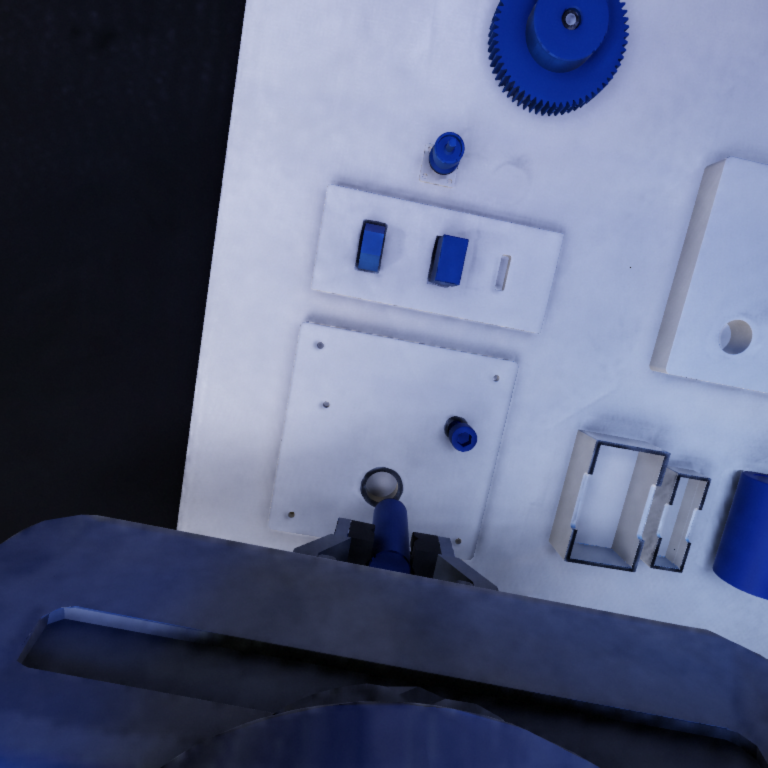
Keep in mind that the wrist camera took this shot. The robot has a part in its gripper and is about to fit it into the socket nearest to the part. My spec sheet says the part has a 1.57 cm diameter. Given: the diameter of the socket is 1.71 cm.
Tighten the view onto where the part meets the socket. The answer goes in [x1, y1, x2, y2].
[320, 460, 460, 600]
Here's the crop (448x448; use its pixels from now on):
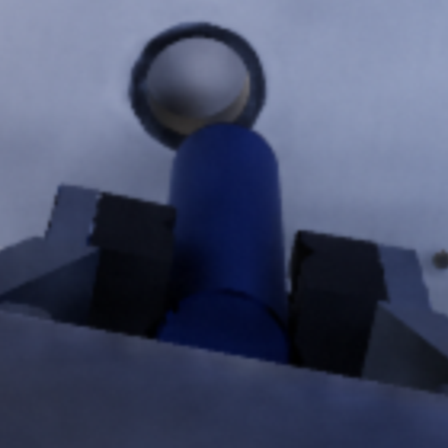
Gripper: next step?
Swing the part's tail end 4 degrees right, pivoting on its leading end. Move the part 2.6 mm left and 2.3 mm closer to the camera. Then guide it straight in.
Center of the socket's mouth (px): [197, 87]
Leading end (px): [225, 172]
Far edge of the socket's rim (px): [203, 137]
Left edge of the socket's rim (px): [145, 94]
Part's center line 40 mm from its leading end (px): [222, 314]
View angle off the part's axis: 24 degrees
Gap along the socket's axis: 27.3 mm
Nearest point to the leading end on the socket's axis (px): [205, 159]
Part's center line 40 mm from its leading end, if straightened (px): [244, 320]
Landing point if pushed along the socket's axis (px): [215, 99]
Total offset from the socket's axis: 3.5 mm
